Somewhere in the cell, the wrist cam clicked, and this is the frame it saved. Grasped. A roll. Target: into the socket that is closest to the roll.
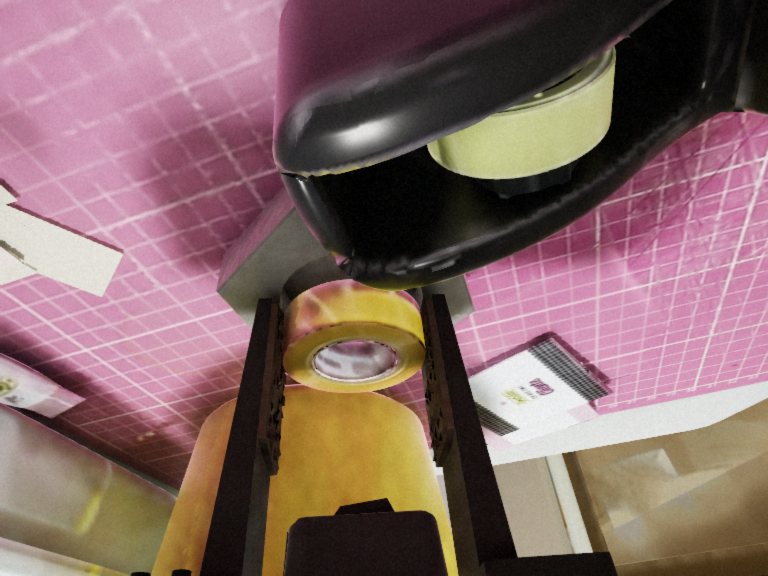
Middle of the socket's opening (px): (352, 303)
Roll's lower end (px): (353, 319)
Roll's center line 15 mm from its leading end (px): (354, 359)
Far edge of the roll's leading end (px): (354, 353)
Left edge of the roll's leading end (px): (284, 322)
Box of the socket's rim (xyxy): [280, 252, 422, 343]
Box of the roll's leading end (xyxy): [284, 278, 419, 353]
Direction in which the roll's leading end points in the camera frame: [-0.07, -0.80, 0.59]
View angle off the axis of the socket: 50.3°
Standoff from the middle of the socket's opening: 5.3 mm
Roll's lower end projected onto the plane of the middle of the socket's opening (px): (352, 307)
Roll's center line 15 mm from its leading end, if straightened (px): (354, 357)
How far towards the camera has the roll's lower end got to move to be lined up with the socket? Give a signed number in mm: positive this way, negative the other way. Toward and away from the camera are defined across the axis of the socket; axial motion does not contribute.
2.3
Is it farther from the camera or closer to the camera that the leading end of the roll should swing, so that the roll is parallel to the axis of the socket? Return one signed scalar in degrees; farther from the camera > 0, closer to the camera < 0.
4.8
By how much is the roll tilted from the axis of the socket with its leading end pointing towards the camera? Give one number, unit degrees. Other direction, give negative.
4.8
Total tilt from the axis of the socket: 4.8°
